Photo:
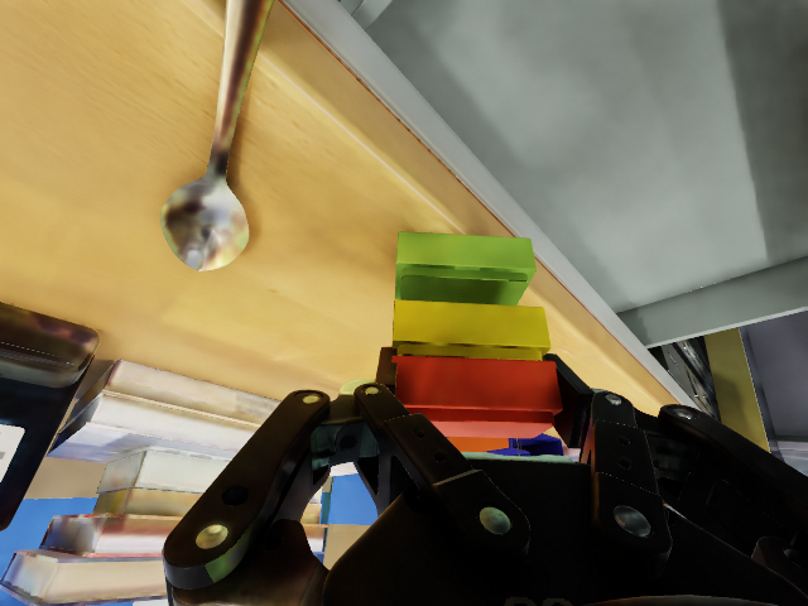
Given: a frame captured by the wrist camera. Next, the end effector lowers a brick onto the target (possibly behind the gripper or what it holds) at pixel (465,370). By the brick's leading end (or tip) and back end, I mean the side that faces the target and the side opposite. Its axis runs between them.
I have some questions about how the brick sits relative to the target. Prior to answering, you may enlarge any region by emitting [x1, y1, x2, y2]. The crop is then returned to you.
[330, 270, 630, 570]
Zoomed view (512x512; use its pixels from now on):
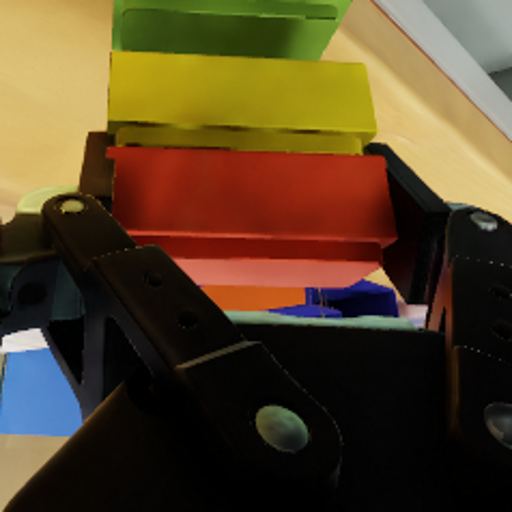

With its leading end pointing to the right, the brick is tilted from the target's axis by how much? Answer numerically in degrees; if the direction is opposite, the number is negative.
-1

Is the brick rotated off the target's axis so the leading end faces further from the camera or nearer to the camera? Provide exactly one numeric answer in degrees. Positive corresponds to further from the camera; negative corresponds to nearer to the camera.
-1

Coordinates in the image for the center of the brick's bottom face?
x=233, y=174

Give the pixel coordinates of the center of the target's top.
x=232, y=171

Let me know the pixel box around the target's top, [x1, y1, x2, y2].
[113, 143, 368, 194]

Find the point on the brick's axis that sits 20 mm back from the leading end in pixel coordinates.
x=239, y=256

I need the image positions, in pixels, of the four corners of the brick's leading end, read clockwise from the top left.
x=107, y=145, x=385, y=154, x=339, y=198, x=104, y=191

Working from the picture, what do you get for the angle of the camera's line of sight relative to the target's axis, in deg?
69 degrees

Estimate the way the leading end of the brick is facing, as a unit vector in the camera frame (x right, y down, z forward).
[0.02, -0.86, 0.51]

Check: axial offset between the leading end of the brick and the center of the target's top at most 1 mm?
Yes

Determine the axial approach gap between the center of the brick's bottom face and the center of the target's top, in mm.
1 mm

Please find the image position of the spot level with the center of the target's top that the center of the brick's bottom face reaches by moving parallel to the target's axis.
x=233, y=171

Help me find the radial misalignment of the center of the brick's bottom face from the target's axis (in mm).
0 mm
